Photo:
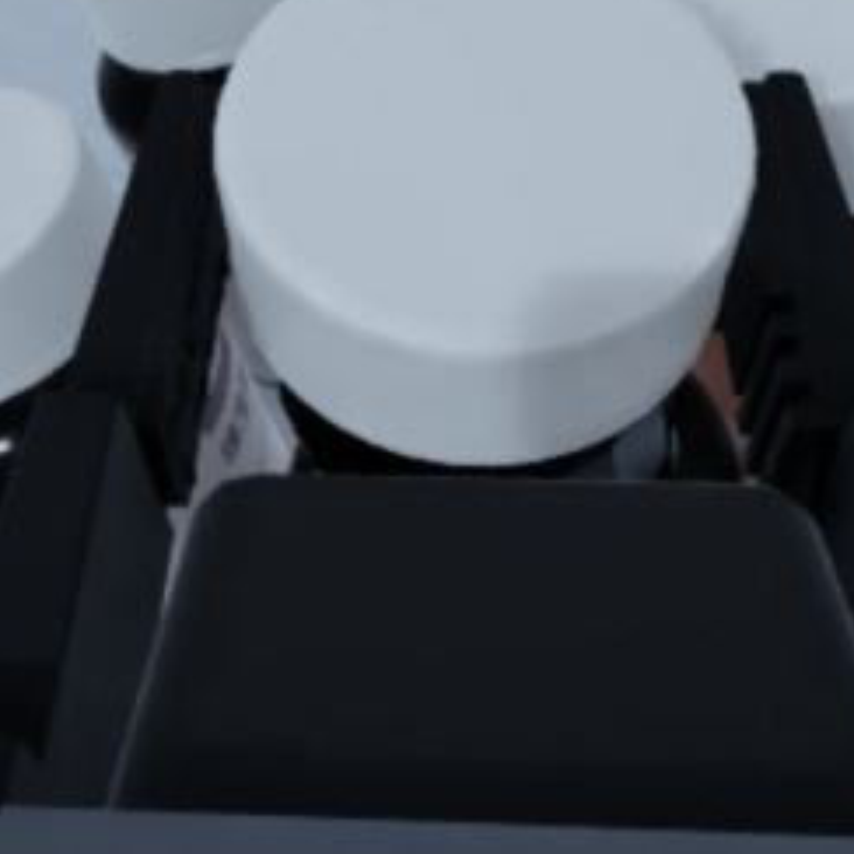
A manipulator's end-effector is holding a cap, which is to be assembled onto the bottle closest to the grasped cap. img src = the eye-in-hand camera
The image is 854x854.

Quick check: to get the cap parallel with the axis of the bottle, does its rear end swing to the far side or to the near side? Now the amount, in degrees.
far side, 12 degrees
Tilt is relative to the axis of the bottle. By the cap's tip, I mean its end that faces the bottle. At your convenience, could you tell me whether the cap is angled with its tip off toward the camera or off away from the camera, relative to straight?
Away
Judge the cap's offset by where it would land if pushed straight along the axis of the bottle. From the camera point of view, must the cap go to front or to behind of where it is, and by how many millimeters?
To behind, 1 mm
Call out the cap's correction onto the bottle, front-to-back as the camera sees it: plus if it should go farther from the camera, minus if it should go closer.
+1 mm
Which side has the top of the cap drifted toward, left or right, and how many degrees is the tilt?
Right, 9°
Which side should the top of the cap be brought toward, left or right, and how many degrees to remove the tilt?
Left, 9°
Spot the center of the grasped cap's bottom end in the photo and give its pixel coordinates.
[475, 234]
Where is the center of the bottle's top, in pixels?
[463, 343]
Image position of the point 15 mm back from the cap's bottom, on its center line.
[481, 142]
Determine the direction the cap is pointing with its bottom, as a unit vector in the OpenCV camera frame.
[0.02, 0.58, 0.81]
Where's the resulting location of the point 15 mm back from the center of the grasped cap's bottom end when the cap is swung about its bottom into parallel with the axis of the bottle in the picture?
[447, 122]
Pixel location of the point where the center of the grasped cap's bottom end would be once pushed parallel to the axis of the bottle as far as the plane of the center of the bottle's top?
[502, 343]
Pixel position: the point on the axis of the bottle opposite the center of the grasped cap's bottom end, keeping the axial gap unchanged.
[433, 234]
